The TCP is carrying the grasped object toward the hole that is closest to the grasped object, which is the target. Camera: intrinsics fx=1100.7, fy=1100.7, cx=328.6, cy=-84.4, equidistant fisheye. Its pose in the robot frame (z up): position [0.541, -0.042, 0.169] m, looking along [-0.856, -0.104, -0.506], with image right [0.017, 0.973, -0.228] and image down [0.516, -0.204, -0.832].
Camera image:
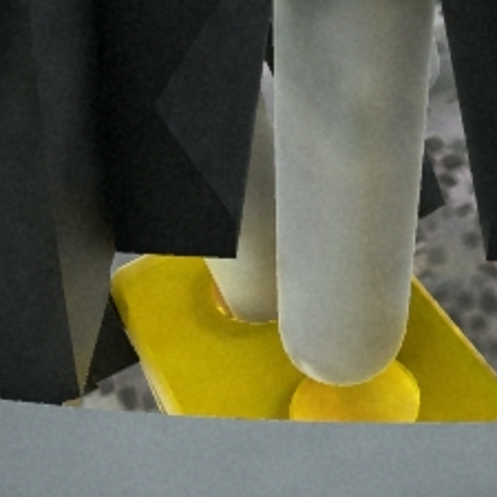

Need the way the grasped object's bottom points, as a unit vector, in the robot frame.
[0.15, -0.25, -0.96]
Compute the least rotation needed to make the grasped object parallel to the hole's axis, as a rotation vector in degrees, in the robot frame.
[14, 8, 0]
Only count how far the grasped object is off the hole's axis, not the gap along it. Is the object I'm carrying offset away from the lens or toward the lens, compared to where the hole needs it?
It's offset away from the lens.
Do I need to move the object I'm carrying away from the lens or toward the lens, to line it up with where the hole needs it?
I need to move it toward the lens.
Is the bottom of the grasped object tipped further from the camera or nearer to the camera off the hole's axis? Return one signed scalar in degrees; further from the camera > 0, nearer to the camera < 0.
-4
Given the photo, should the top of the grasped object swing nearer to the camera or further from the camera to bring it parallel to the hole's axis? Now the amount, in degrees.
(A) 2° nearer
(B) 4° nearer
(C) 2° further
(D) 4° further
B
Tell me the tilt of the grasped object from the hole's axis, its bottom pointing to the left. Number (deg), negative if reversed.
+16
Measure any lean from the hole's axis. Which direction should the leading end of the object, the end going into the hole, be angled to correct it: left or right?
right
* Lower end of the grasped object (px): [341, 355]
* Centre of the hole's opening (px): [353, 405]
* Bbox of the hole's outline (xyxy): [293, 356, 416, 459]
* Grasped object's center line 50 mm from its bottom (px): [354, 7]
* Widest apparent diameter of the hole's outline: 125 px
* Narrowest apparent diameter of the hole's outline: 100 px
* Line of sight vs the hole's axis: 35°
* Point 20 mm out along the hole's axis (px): [316, 314]
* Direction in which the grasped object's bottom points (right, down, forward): [-0.02, 0.92, 0.39]
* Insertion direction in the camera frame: [0.23, 0.83, 0.51]
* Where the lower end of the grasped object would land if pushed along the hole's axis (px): [349, 376]
